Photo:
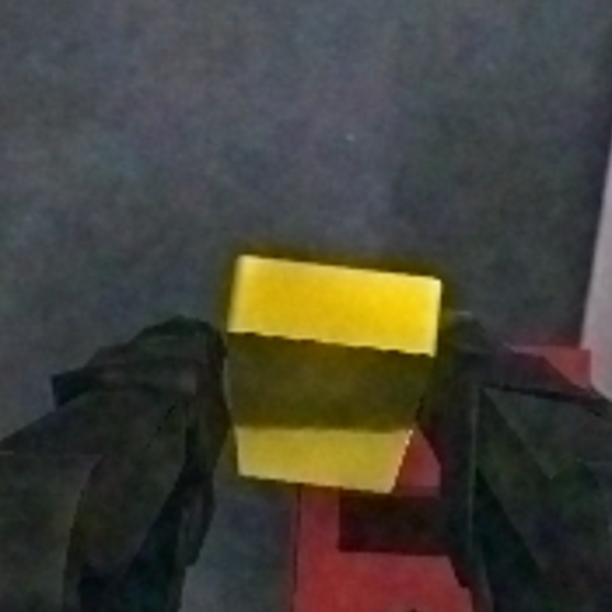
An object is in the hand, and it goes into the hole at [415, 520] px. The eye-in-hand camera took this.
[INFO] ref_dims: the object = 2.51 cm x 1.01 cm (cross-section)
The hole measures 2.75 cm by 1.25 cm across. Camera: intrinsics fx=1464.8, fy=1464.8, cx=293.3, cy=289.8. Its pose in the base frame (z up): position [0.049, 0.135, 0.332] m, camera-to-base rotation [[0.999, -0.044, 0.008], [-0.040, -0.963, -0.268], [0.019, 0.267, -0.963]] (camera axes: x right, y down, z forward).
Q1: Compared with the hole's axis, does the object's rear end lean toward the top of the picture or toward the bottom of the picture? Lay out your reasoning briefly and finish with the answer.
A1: Leading end at (318, 456)
50 mm back along its center line: (326, 366)
If it were straight, that would be at (322, 389)
The difference has a component of 23.3 px toward the top of the picture
At about 7.4 px/mm, that's 23.3 / 7.4 = 3.1 mm
Its rear end leans asin(3.1 / 50) = 4° that way, so its leading end points toward the bottom of the picture
Answer: up
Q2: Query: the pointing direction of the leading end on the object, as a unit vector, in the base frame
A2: [-0.02, -0.58, -0.81]
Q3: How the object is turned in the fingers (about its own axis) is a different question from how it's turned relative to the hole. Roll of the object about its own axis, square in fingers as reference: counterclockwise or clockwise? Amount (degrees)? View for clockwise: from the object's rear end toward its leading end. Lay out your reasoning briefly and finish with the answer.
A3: Across its leading end, its midline runs from (242, 446) to (393, 465)
Square in the fingers, that would run from (241, 453) to (394, 458)
So it's rolled about 5° clockwise
Answer: clockwise, 5°
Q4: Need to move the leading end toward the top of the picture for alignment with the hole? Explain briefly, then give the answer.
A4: Leading end at (318, 456), hole at (415, 520)
Gap along the axis ≈ 24.3 mm
Pushed straight in, it lands at (316, 479)
Its miss has a component of 40.5 px toward the top of the picture
Scale that way ≈ 5.57 px/mm
Offset = 40.5 / 5.57 = 7.3 mm
Answer: no
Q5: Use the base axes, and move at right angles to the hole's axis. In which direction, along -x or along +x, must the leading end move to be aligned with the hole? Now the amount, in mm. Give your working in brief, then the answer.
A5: Move right ≈ 17.7 mm, along [1.00, -0.04, 0.02]
Move toward the bottom of the picture ≈ 7.3 mm, along [-0.04, -0.85, 0.53]
x: 17.7 × 1.0 + 7.3 × -0.04 = 17.4 mm
Answer: +x, 17.4 mm
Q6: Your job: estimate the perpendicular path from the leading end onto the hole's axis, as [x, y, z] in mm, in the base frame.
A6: [17.4, -6.8, 4.3]
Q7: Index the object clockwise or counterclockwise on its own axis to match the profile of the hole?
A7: counterclockwise
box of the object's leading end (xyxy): [238, 418, 396, 494]
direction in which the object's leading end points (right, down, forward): [-0.01, 0.34, 0.94]
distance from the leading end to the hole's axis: 19.2 mm
